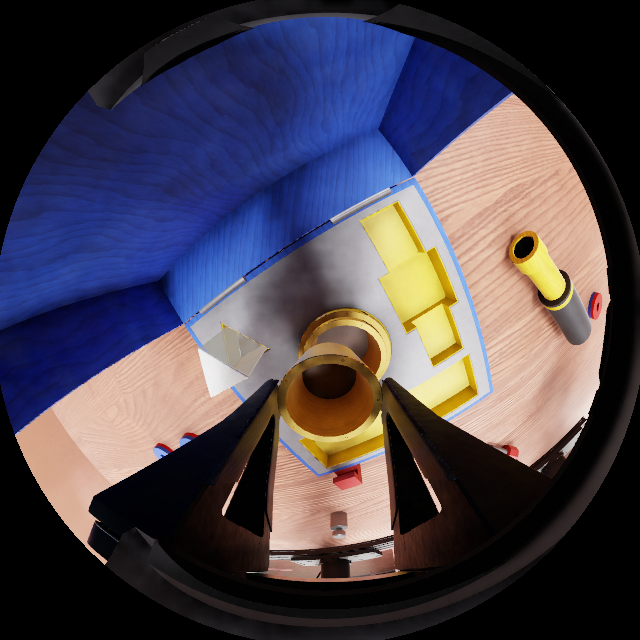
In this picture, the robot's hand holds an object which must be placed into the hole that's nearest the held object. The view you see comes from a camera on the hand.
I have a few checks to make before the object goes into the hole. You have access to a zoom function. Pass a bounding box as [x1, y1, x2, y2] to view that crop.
[220, 240, 420, 440]
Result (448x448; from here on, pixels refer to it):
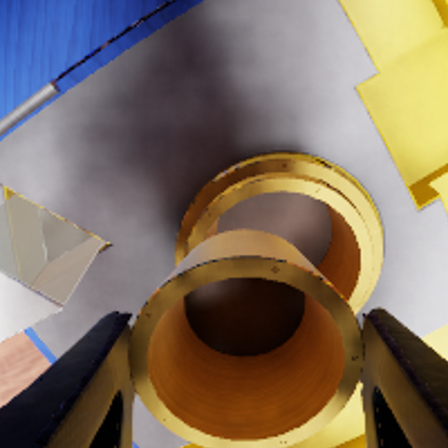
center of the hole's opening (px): (280, 269)
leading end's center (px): (244, 297)
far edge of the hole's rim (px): (283, 337)
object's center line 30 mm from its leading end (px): (246, 367)
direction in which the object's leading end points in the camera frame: [0.03, -0.20, 0.98]
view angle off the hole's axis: 27.2°
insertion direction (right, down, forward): [0.04, -0.29, 0.96]
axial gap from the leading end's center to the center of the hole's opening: 15.1 mm
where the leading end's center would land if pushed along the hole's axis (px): (244, 269)
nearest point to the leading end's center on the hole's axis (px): (284, 298)
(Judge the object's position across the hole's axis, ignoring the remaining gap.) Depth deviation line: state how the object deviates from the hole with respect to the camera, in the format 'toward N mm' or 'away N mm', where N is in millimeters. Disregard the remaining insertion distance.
toward 1.0 mm
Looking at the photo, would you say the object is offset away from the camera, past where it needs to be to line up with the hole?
No
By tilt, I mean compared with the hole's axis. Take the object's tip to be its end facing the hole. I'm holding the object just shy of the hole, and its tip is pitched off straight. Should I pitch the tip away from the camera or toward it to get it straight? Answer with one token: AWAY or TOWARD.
TOWARD
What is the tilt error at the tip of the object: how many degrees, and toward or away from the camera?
5.0° away from the camera
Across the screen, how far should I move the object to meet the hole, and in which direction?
9.2 mm to the right
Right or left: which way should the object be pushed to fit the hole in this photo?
It should be pushed to the right.
